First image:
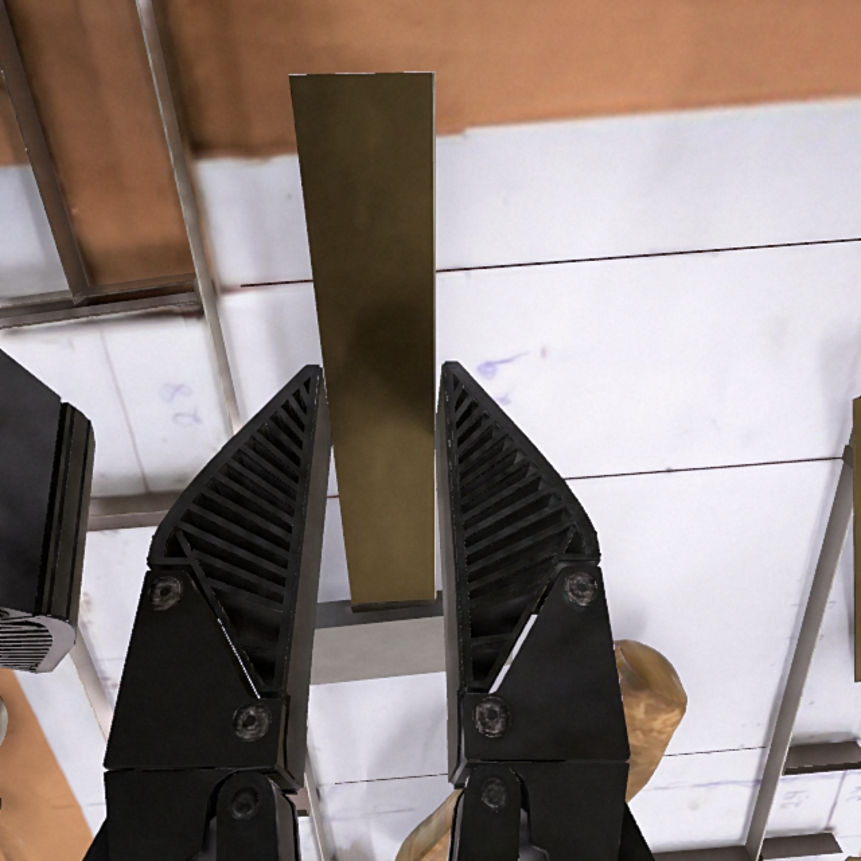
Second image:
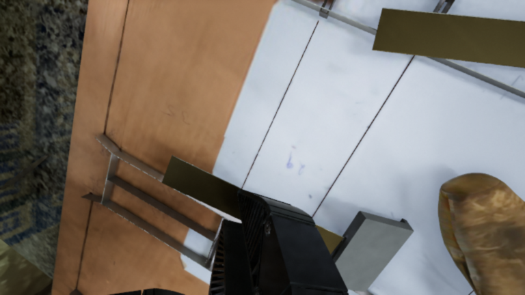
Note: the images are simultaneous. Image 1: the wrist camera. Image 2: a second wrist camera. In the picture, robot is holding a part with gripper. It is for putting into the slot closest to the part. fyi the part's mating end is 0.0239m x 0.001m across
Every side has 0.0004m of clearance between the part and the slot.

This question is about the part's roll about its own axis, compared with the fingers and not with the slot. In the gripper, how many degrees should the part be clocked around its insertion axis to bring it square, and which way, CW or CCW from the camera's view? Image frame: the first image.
2° CW

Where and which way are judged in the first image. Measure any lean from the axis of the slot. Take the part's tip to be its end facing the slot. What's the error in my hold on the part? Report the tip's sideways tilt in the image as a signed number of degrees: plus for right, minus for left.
-7°

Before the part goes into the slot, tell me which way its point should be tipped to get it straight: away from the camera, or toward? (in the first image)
Away

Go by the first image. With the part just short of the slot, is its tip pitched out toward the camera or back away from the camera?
Out toward the camera

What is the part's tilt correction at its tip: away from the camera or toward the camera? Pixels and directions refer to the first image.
The tip needs 13° away from the camera.
